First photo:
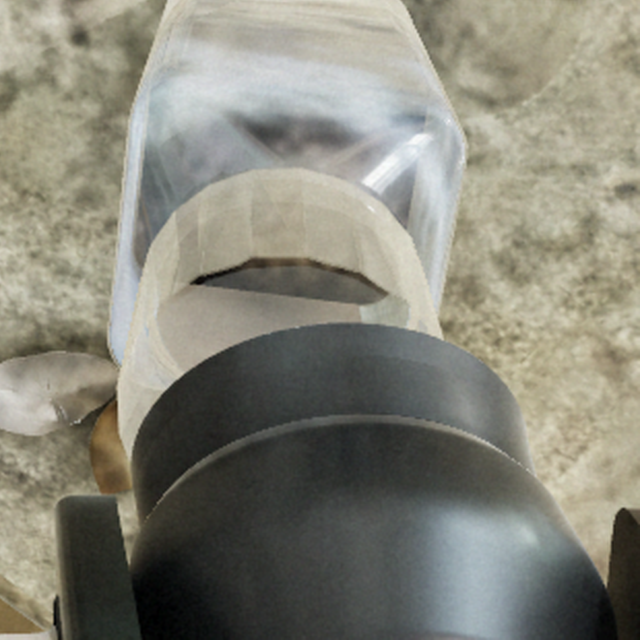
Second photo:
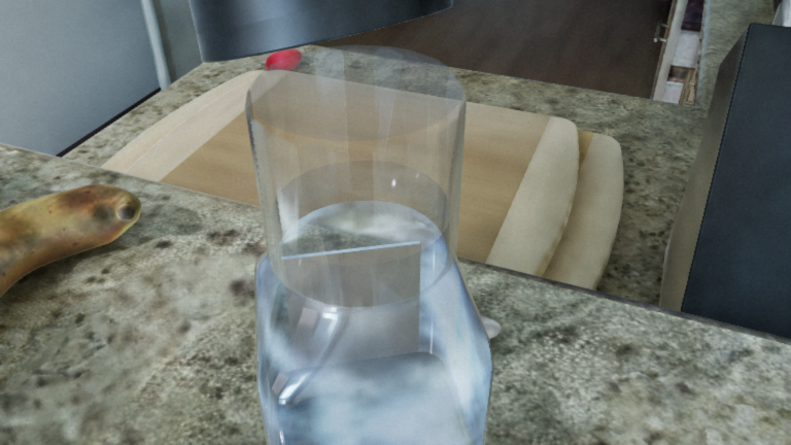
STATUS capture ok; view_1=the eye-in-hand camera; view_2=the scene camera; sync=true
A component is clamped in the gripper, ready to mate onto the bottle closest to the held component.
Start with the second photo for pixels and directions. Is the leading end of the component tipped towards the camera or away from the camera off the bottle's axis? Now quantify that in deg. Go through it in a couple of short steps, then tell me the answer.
If it were straight, the component would be seen about 69° from end-on
It's seen about 87° from end-on
Its tail end leans 87 - 69 = 18° away from the camera, so its leading end points towards the camera
=> 18 degrees towards
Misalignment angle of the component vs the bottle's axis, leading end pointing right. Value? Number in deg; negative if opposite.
+10
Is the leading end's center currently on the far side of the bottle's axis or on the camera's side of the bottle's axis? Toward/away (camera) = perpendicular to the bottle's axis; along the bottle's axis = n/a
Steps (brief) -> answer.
The second photo: leading end at (328, 33), bottle at (356, 86)
The first photo: leading end at (324, 462), bottle at (283, 418)
Let g be the gap along the axis, d the offset away from the second photo's camera, and s the offset to the right in the second photo
s ≈ -4.8 mm
In the second photo it looks 10.0 mm out along the axis: 0.9 g + 0.43 d + 0.01 s = 10.0
In the first photo it looks 5.4 mm out along the axis: 0.45 g + 0.87 d - 0.22 s = 5.4
Solving: g = 11.7 mm, d = -1.0 mm
=> Camera's side
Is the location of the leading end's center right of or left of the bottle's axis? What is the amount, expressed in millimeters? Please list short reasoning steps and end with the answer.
Leading end at (328, 33), bottle at (356, 86)
Gap along the axis ≈ 11.7 mm
Pushed straight on, it lands at (332, 90)
Its miss has a component of 24.0 px left
Scale that way ≈ 5.04 px/mm
Offset = 24.0 / 5.04 = 4.8 mm
=> 4.8 mm left
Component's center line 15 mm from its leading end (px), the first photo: (342, 561)
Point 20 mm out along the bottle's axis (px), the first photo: (285, 494)
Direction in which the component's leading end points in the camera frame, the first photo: [0.05, -0.63, 0.77]
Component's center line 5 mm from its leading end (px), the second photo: (322, 5)
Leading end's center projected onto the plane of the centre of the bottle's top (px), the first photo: (321, 419)
